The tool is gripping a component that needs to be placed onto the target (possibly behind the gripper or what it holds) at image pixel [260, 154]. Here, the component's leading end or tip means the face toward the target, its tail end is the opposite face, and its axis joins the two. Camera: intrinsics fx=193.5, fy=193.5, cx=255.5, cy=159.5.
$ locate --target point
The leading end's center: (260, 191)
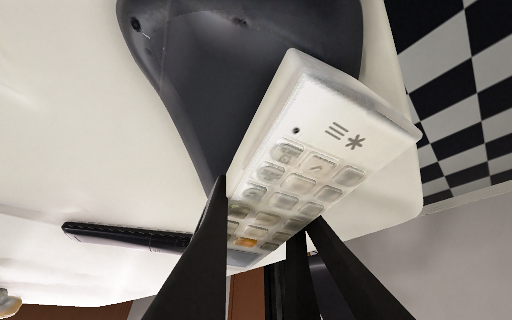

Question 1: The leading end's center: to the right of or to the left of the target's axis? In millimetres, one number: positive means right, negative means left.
-0.3
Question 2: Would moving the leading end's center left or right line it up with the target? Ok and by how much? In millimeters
right, 0.3 mm
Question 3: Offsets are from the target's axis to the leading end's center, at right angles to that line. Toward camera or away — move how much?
23.9 mm toward the camera.
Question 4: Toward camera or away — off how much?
23.9 mm away from the camera.
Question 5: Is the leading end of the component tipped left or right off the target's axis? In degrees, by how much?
left, 1°
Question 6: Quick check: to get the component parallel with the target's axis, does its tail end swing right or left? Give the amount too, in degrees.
left, 1°
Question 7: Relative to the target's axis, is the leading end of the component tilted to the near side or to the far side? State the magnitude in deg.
far side, 4°
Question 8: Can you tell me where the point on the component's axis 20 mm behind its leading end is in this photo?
(261, 225)
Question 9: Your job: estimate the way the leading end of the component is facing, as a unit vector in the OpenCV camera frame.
[-0.02, -0.69, 0.73]
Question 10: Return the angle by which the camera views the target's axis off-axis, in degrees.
46°
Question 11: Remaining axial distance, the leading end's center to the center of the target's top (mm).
5.9 mm
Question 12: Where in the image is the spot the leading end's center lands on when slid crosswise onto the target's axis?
(260, 163)
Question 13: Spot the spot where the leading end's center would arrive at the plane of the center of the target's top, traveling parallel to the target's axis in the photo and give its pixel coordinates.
(260, 183)
